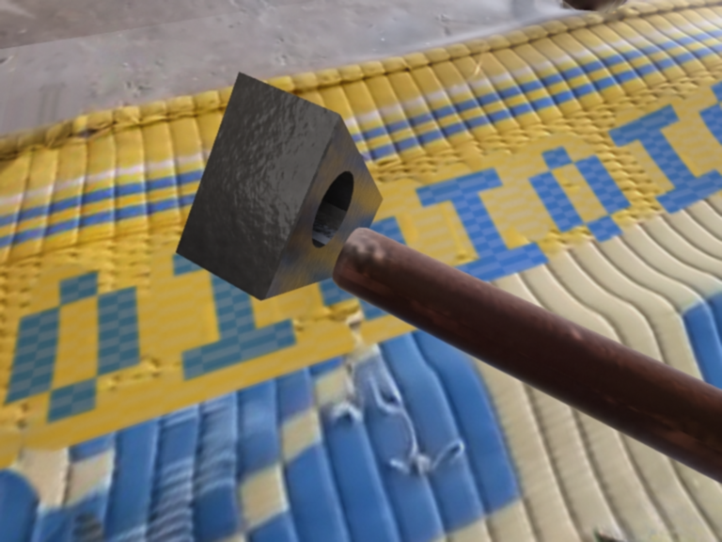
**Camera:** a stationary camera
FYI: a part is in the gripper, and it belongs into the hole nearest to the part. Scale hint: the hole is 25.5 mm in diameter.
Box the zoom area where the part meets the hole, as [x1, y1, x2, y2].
[240, 30, 580, 370]
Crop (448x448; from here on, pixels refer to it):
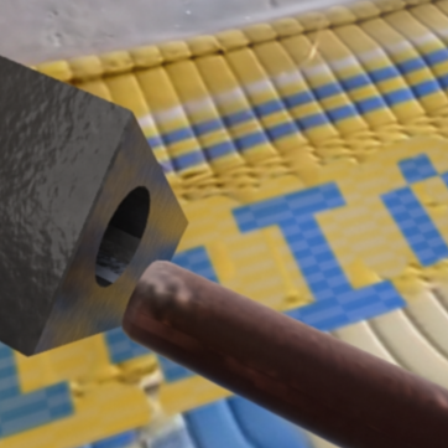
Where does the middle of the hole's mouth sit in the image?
(124, 239)
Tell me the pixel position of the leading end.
(142, 297)
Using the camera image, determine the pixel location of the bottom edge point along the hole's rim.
(101, 287)
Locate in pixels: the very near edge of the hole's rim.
(107, 225)
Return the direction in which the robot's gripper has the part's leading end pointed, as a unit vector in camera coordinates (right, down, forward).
[-0.89, -0.43, 0.16]
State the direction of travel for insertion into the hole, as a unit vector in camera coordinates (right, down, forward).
[-0.88, -0.45, 0.14]
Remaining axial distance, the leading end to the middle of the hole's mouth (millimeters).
9.2 mm
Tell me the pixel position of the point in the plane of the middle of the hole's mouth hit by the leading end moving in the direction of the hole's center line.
(110, 281)
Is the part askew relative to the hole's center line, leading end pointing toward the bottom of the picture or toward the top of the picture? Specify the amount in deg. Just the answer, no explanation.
1° down
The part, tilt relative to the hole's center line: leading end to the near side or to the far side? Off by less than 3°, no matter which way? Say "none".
none
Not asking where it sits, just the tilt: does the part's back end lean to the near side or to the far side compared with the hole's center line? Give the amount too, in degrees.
1° to the near side
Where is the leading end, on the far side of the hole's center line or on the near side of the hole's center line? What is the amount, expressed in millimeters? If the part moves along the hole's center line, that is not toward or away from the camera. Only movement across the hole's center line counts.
4.0 mm to the far side
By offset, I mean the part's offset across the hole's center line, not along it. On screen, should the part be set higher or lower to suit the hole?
higher
